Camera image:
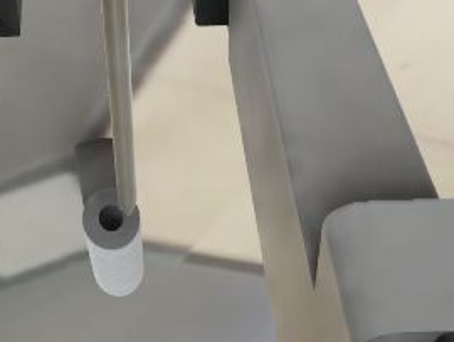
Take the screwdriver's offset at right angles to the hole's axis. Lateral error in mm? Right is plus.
4 mm

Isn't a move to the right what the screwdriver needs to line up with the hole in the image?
No

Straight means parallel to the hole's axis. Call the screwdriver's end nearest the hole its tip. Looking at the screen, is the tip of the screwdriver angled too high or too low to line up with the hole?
Too low

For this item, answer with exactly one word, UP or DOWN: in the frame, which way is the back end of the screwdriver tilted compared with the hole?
UP

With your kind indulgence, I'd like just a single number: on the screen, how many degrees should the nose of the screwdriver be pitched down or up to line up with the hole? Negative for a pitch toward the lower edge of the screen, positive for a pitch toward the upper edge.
+7°
